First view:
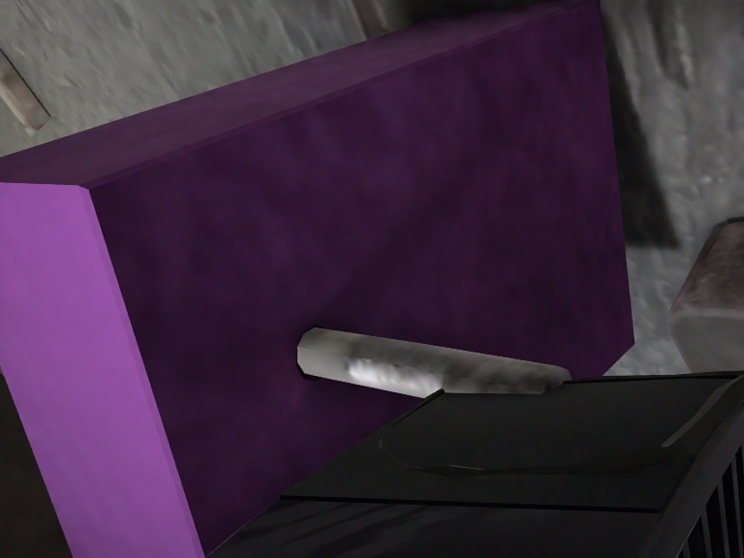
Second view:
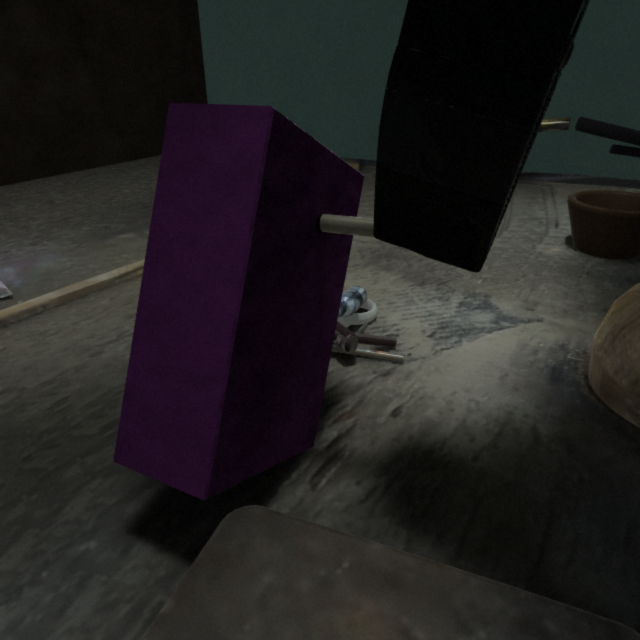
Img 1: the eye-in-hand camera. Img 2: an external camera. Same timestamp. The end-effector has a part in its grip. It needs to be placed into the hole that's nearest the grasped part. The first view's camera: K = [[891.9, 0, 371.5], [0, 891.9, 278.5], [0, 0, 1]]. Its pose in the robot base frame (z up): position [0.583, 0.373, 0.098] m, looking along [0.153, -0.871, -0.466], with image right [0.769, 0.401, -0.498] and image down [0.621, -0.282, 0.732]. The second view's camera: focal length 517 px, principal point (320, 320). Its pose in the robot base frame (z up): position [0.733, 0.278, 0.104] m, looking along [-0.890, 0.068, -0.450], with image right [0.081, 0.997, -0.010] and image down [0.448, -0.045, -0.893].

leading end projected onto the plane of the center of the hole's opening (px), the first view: (312, 350)

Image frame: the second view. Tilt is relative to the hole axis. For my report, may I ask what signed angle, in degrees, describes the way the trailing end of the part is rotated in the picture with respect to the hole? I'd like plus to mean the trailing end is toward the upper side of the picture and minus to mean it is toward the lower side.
+3°

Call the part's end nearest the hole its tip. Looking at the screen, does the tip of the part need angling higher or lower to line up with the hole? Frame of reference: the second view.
Higher
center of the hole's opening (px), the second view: (320, 224)
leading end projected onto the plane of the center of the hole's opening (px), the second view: (322, 222)

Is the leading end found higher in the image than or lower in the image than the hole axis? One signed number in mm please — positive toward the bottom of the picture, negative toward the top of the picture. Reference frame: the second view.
-0.4
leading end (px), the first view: (314, 351)
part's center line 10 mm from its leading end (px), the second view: (358, 225)
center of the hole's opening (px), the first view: (316, 352)
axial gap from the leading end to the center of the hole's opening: 0.4 mm

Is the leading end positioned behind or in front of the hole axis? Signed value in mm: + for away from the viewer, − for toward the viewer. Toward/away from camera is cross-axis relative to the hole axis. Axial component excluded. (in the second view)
0.5
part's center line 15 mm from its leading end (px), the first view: (425, 373)
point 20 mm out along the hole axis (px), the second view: (391, 233)

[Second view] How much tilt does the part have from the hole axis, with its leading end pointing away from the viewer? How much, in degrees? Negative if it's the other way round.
-3

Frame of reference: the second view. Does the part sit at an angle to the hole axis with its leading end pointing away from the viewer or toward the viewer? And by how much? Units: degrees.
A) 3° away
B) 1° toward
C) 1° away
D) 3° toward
D
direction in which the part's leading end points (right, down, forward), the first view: [-0.70, -0.07, 0.71]
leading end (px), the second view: (323, 222)
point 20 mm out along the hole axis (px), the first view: (477, 385)

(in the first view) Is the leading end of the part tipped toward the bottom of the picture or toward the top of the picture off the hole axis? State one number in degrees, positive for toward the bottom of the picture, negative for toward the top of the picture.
0
